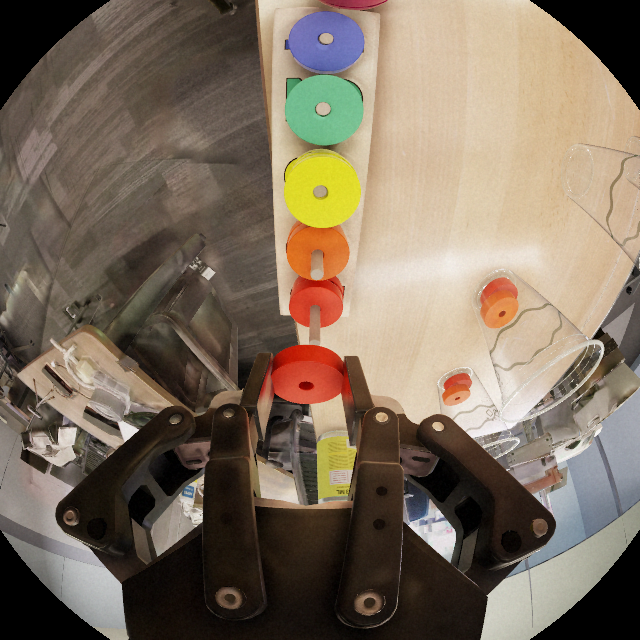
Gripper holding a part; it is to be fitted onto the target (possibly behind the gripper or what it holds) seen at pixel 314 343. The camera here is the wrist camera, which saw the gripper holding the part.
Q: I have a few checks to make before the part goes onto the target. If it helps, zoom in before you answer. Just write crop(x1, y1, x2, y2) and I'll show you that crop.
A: crop(230, 290, 360, 420)
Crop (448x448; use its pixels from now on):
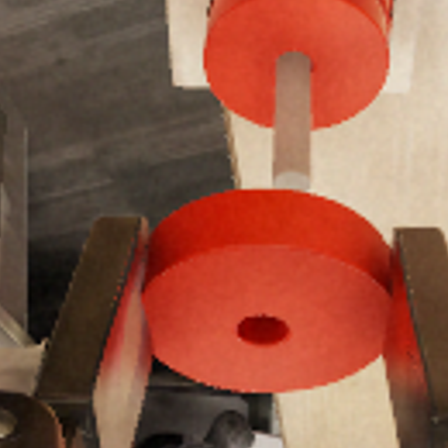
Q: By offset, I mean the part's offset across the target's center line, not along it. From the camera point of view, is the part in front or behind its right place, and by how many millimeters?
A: In front, 8.3 mm
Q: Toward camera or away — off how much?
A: 8.3 mm toward the camera.
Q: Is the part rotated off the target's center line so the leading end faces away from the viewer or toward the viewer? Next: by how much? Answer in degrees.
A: Away, 1 degree
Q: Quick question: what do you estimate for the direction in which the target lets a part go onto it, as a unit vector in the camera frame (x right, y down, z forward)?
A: [-0.01, -0.68, 0.73]
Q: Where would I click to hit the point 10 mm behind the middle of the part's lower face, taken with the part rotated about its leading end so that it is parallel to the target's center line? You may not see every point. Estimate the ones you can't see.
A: (265, 328)
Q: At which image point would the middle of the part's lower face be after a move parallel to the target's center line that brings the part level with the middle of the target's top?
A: (270, 151)
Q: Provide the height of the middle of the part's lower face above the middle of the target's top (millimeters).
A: 24.5 mm
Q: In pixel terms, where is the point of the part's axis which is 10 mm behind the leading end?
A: (266, 327)
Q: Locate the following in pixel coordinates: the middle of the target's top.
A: (291, 185)
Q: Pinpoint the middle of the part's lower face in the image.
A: (267, 271)
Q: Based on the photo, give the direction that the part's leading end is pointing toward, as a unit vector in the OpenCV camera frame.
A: [-0.02, -0.67, 0.75]
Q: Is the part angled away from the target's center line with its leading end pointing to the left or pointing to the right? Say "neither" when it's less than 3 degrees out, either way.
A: neither
